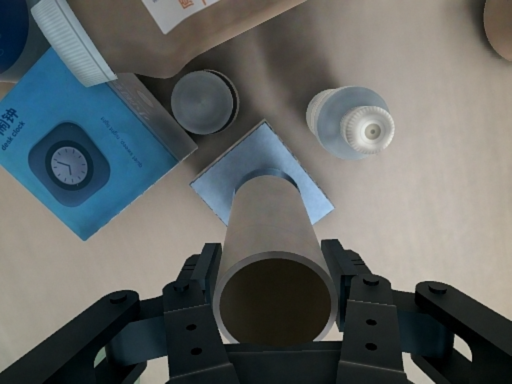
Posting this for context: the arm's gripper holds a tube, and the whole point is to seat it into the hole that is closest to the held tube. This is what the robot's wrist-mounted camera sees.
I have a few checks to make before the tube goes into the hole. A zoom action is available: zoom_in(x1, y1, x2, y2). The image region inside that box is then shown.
zoom_in(130, 60, 370, 300)
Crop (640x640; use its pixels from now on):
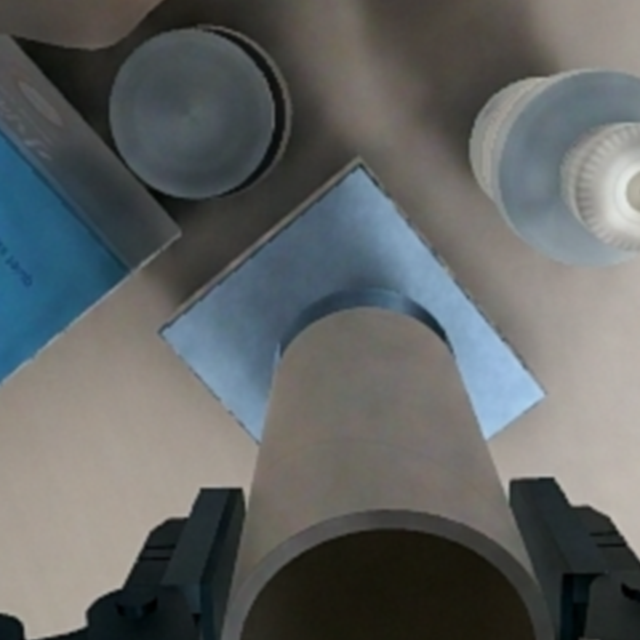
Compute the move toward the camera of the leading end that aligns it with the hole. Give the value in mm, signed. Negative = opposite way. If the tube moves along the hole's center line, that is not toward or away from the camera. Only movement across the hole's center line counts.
+1
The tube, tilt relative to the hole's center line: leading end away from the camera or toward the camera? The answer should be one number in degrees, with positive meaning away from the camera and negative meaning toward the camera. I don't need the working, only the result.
-3
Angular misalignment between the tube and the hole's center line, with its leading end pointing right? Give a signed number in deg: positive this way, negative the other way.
0
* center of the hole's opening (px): [364, 378]
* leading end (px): [366, 399]
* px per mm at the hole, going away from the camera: 3.9
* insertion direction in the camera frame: [0.01, -0.26, 0.97]
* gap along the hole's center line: 15 mm
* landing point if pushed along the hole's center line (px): [365, 381]
